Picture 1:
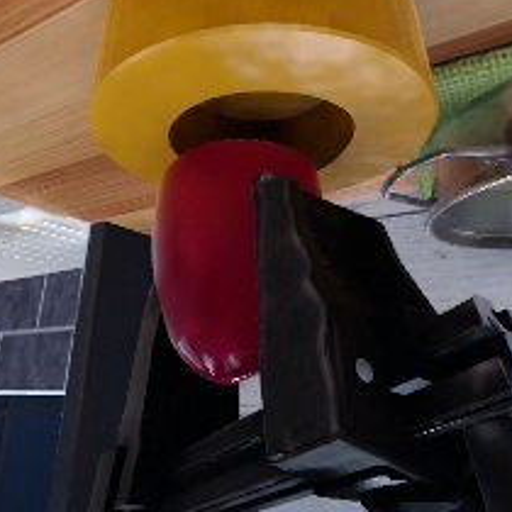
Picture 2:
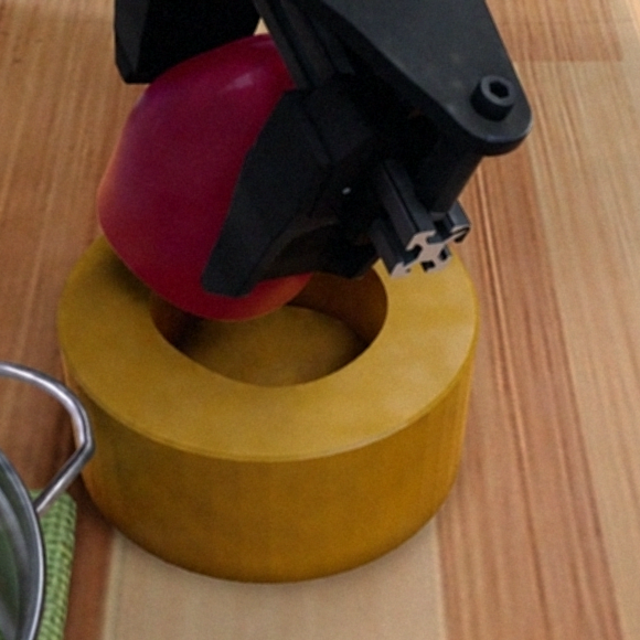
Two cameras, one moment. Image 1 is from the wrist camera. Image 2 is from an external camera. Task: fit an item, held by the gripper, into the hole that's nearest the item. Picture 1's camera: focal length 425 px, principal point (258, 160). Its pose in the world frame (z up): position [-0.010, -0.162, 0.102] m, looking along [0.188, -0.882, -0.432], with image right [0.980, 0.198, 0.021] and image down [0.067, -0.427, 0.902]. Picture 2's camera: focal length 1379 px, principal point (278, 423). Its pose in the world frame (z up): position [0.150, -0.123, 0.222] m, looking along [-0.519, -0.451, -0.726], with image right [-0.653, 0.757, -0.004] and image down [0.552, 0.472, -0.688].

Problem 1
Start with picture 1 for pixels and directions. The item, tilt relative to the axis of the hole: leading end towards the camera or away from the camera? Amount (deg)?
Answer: Away, 20°
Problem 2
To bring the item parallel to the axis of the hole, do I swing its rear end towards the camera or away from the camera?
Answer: Away
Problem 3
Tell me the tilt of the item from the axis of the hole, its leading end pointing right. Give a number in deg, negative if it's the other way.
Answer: -1
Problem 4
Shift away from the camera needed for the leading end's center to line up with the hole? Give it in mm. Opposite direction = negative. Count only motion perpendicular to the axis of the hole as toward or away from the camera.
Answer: -16
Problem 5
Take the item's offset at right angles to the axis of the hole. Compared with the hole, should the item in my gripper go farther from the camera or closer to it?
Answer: It should go closer to the camera.
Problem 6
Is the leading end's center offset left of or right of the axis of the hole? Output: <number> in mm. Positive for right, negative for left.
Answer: -6
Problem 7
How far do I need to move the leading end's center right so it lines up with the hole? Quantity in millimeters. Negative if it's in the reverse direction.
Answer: 6
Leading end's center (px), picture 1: (241, 198)
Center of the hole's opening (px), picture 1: (263, 144)
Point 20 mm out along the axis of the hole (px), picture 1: (265, 227)
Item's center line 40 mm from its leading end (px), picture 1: (245, 358)
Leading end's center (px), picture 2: (209, 226)
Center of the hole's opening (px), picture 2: (268, 302)
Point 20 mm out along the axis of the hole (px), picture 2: (267, 215)
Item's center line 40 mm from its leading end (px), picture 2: (270, 71)
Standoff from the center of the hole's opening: 8 mm
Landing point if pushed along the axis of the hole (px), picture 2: (210, 258)
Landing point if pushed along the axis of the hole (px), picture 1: (241, 172)
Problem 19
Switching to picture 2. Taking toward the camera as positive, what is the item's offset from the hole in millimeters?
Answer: -13 mm
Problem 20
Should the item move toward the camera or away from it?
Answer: toward
